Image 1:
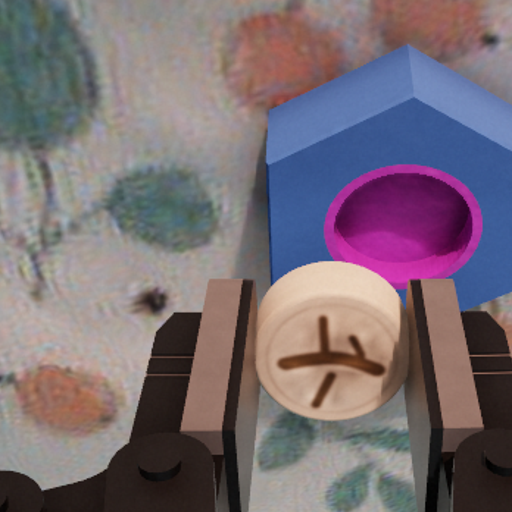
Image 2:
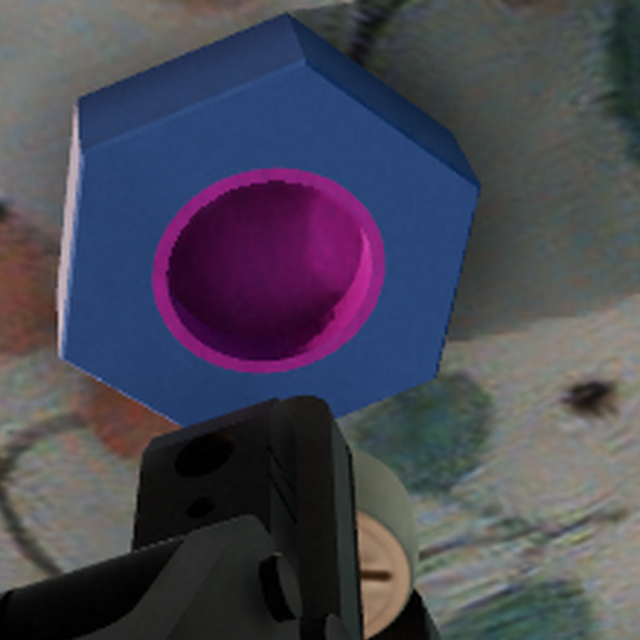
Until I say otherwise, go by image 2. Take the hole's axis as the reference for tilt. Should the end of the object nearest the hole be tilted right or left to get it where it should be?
left

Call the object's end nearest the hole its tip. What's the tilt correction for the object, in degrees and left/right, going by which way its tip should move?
11° left

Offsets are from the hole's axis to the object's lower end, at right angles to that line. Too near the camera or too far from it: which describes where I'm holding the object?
Too far from it.

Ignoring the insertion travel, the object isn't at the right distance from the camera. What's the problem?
It's too far from the camera.

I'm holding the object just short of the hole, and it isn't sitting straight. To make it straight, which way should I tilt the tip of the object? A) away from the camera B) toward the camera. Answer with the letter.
A
